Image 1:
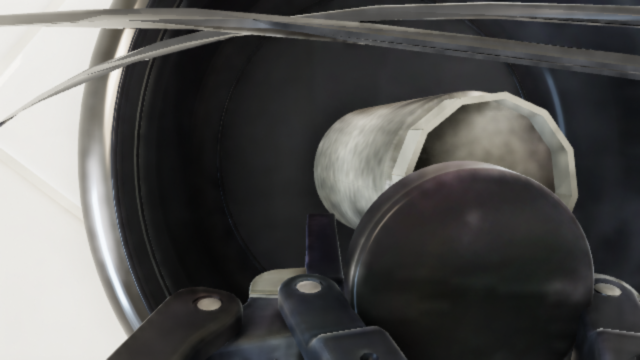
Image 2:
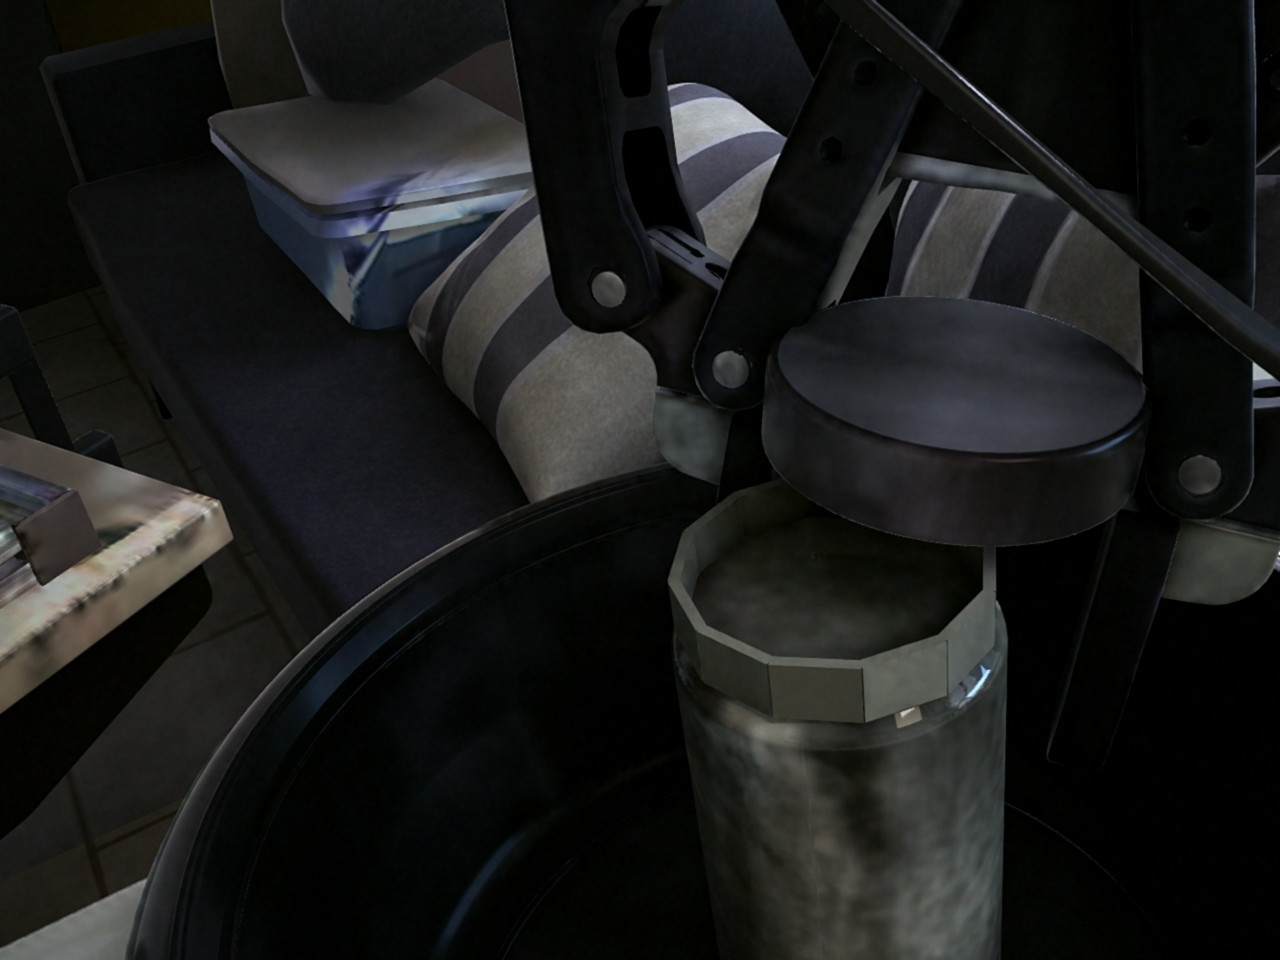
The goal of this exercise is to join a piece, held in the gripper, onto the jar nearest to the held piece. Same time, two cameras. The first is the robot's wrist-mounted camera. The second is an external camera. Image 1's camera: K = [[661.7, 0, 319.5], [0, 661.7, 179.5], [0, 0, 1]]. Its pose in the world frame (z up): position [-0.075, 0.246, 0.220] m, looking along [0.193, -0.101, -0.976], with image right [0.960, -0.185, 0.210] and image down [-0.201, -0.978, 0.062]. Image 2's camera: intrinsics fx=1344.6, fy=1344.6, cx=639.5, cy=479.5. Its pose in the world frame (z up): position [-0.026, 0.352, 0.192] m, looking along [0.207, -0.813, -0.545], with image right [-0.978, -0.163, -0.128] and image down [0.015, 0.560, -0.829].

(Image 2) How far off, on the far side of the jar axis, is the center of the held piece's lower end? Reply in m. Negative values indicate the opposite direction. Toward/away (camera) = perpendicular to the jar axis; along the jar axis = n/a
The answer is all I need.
0.0138

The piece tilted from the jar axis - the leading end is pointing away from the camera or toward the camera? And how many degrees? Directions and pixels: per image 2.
Toward, 4°

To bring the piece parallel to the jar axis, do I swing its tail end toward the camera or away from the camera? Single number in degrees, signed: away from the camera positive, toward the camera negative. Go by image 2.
-4

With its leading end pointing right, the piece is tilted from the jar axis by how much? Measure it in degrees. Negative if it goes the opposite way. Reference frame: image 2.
-8

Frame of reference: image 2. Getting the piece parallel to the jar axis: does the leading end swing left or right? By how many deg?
Right, 8°
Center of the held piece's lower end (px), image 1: (457, 274)
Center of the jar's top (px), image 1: (493, 186)
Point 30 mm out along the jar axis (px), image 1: (580, 199)
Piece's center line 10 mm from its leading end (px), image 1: (474, 291)
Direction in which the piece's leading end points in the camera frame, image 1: [-0.09, -0.16, 0.98]
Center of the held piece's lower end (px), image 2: (944, 447)
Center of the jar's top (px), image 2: (831, 559)
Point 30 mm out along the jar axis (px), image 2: (816, 334)
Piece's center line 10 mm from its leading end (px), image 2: (955, 373)
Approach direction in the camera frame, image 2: [0.13, 0.83, 0.54]
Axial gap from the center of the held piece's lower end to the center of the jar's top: 0.0063 m
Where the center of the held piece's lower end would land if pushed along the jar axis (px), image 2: (944, 490)
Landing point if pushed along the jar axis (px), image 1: (444, 268)

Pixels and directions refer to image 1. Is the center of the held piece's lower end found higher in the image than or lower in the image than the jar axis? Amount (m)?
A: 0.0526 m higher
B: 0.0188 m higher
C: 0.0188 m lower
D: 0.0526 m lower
C

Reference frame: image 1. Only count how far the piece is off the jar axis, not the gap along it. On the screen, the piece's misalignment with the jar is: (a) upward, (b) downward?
(b) downward
